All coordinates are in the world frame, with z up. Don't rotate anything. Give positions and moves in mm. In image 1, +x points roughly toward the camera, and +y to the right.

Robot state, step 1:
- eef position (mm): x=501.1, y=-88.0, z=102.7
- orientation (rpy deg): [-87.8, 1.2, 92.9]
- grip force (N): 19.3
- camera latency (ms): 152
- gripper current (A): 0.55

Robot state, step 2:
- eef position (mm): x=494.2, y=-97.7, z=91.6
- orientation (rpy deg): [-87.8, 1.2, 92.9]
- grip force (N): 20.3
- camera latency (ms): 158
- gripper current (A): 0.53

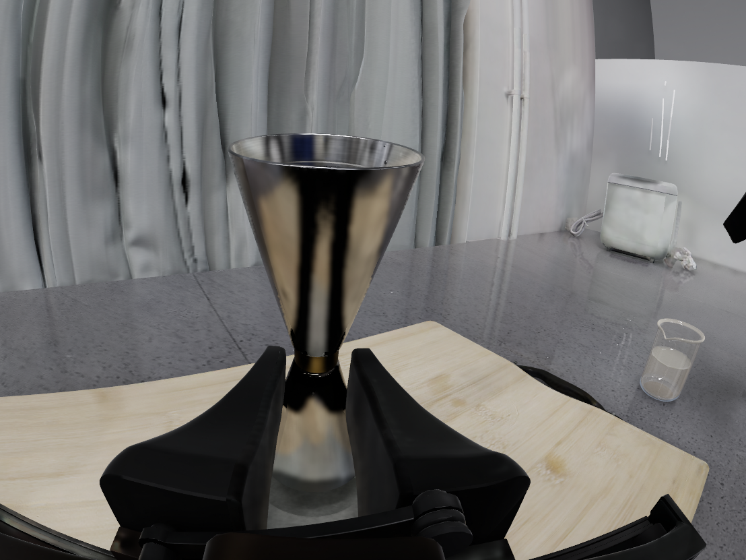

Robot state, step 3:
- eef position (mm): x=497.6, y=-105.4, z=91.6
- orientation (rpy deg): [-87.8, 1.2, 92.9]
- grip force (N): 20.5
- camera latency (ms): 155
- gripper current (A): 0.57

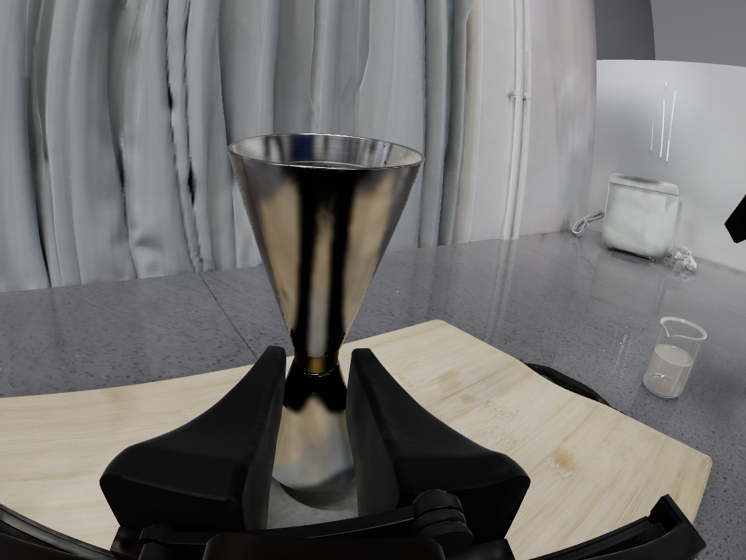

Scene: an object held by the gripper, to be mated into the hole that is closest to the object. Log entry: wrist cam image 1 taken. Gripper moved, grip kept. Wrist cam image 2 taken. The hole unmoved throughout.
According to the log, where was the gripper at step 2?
x=494.2, y=-97.7, z=91.6

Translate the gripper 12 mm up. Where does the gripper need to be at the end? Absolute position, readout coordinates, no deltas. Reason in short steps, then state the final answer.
Now at x=497.6, y=-105.4, z=91.6
Move by x=0.0, y=0.0, z=12.0
x: 497.6 + 0.0 = 497.6
y: -105.4 + 0.0 = -105.4
z: 91.6 + 12.0 = 103.6
Answer: x=497.6, y=-105.4, z=103.6

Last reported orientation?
[-87.8, 1.2, 92.9]
